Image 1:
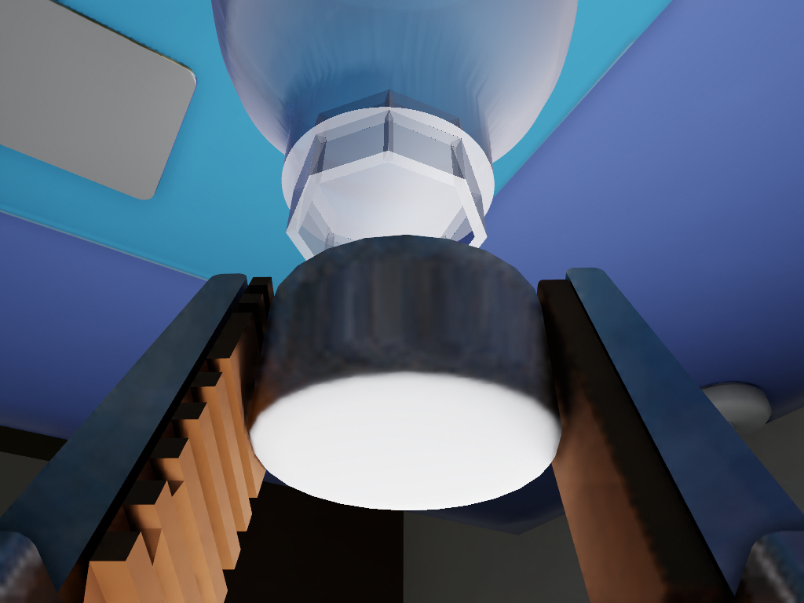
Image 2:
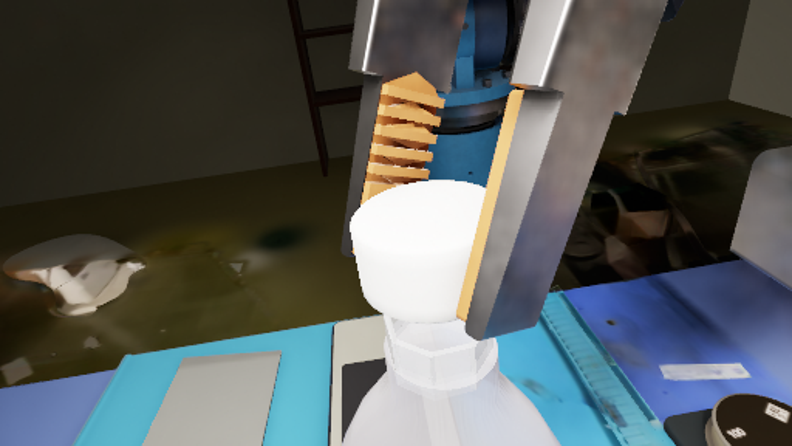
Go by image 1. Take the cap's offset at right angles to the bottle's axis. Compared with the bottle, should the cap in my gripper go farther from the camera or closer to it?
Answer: It should go closer to the camera.
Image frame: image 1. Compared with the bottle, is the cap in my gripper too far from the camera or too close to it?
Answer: It's too far from the camera.
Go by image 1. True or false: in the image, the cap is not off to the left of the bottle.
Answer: True
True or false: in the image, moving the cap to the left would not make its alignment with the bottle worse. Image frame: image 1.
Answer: True
